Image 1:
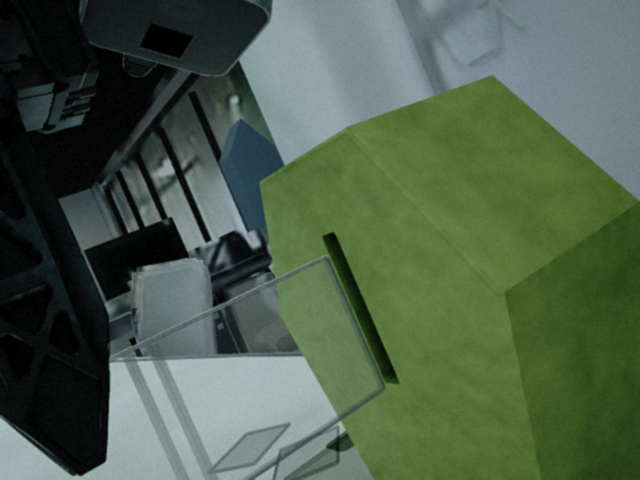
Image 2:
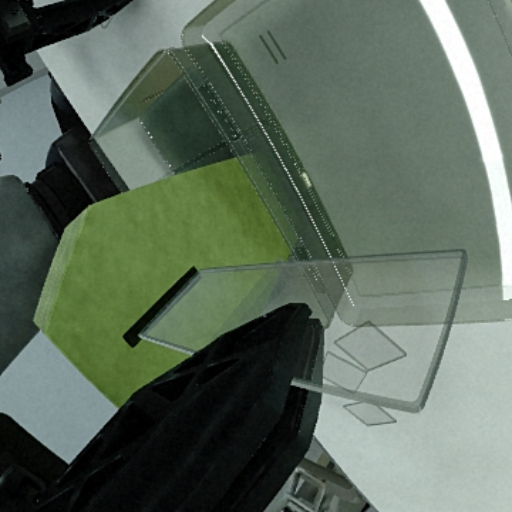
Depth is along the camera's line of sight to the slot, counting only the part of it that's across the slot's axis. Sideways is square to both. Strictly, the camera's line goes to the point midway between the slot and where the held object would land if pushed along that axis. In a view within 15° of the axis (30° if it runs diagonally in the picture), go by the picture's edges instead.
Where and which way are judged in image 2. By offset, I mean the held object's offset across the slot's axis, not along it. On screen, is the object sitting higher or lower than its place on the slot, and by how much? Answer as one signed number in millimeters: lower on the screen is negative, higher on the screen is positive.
+2 mm
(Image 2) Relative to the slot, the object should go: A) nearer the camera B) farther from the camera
A
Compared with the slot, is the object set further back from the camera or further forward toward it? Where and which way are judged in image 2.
Further back
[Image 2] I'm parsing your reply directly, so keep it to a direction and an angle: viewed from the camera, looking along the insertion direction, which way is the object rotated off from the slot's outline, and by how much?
counterclockwise 2.0°
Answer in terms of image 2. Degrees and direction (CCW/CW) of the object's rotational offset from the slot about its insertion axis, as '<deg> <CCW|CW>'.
2.0 CCW
